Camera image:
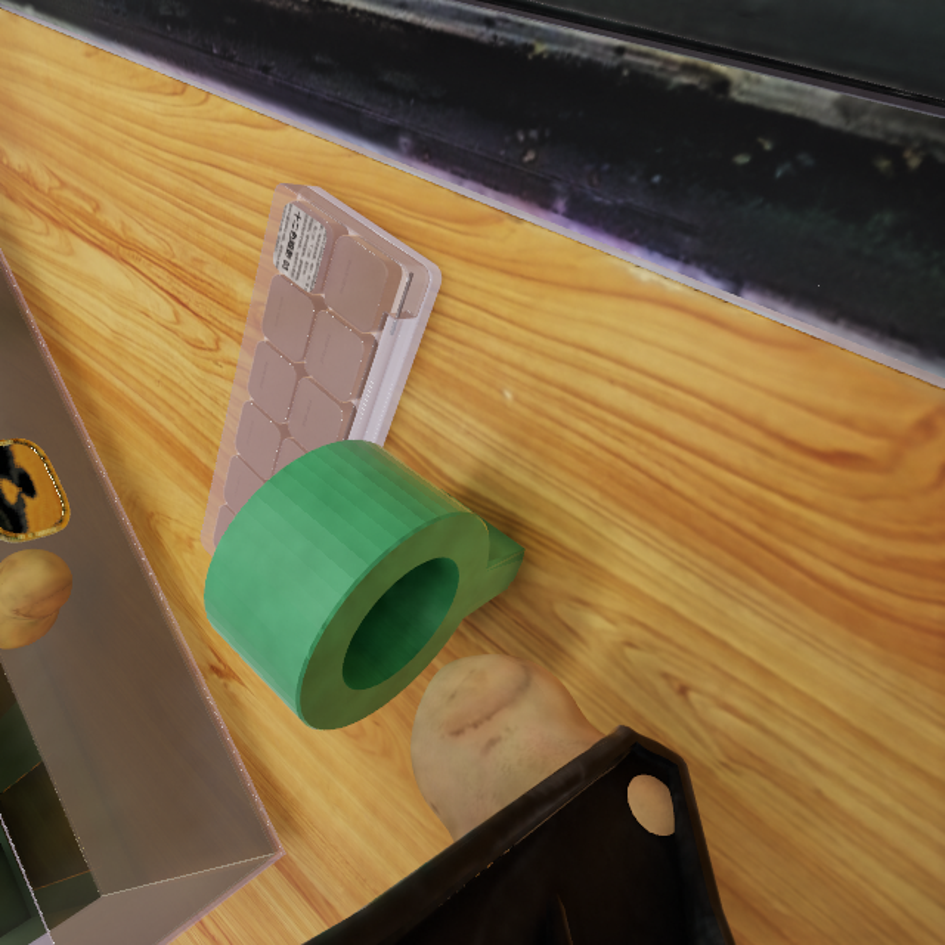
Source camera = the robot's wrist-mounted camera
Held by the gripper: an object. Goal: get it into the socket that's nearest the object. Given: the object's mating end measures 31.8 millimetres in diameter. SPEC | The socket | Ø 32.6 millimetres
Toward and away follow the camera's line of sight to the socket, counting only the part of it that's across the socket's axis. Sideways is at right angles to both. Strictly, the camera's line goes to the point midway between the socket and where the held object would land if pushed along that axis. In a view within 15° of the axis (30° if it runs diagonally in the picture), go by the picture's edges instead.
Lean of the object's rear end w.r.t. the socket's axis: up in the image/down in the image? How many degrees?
down, 11.8 degrees

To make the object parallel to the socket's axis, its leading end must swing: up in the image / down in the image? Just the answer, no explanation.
down

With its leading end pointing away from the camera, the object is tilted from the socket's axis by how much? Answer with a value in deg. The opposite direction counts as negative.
10.0

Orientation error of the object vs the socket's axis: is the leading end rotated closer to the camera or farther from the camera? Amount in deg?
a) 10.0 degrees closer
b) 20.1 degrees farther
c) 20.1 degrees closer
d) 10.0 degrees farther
d

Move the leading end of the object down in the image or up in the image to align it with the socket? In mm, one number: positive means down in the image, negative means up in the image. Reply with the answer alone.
-1.5
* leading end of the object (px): (445, 670)
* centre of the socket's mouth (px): (404, 624)
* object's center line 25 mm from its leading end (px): (520, 775)
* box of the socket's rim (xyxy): [342, 557, 458, 690]
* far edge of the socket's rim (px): (426, 643)
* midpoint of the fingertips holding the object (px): (539, 764)
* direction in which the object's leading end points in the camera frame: [-0.54, -0.56, 0.63]
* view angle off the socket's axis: 66.3 degrees
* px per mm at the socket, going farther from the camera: 2.0
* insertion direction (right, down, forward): [-0.74, -0.51, 0.45]
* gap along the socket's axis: 13.0 mm
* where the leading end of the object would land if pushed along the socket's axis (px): (400, 630)
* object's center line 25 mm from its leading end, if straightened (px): (545, 757)
